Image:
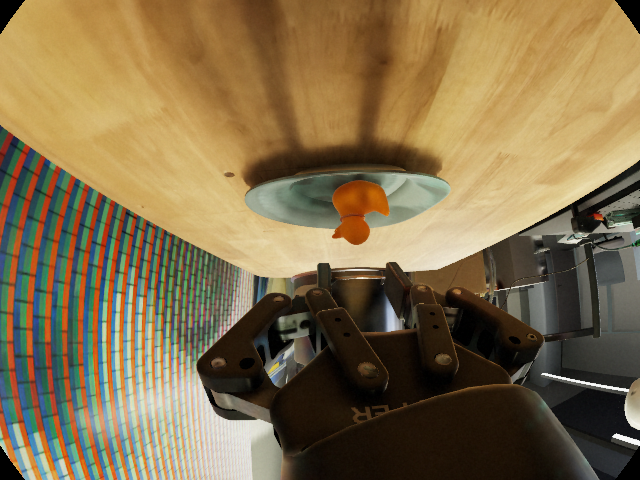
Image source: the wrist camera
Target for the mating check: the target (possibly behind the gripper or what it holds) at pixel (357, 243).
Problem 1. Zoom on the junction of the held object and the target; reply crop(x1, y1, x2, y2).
crop(260, 200, 410, 350)
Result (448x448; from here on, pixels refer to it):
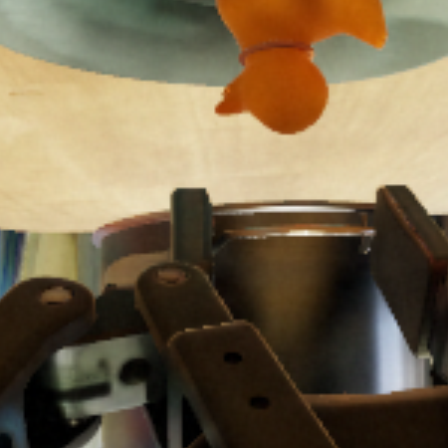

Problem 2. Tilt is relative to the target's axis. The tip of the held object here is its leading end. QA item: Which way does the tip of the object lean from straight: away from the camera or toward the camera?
The tip leans 3° away from the camera.

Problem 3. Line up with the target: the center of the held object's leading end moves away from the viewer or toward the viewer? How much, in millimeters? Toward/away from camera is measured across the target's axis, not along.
Can't tell exactly from this view: somewhere between 17.0 mm toward and 2.0 mm toward. A closer look or another angle would help.

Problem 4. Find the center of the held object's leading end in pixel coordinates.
(261, 234)

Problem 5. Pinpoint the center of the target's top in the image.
(289, 129)

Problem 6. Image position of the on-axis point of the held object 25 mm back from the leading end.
(264, 322)

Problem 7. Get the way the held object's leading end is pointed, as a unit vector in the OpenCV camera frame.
[-0.02, -0.95, 0.31]

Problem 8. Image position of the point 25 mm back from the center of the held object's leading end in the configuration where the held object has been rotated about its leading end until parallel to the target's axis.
(265, 322)

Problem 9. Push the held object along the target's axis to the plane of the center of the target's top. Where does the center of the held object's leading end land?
(256, 138)
